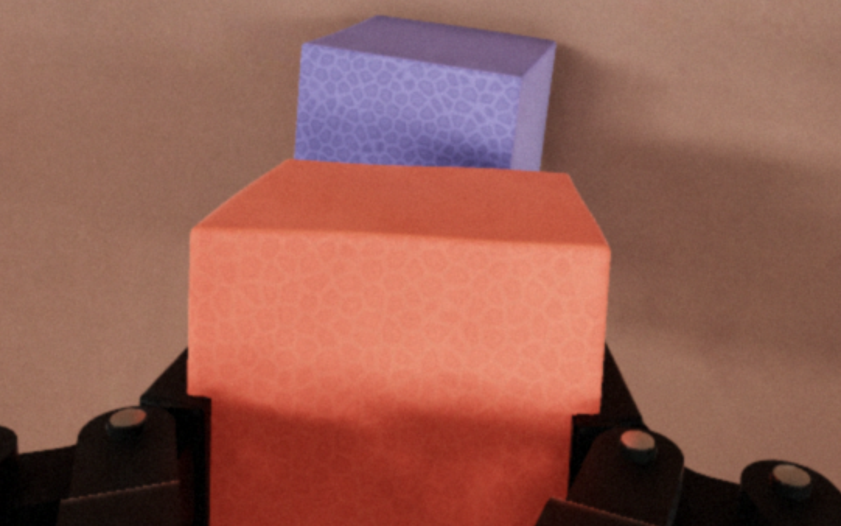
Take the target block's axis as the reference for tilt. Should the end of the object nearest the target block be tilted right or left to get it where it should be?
right

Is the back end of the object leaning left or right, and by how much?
Right, 12°

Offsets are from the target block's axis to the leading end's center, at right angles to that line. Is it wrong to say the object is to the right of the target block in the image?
No

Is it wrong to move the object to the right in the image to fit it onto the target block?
Yes

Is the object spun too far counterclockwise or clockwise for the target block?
Counterclockwise

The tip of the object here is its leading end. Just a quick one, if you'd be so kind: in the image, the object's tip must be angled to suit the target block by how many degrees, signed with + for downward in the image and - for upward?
-7°

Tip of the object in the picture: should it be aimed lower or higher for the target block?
higher

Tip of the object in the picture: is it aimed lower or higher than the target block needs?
lower

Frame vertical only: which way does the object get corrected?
Toward the top
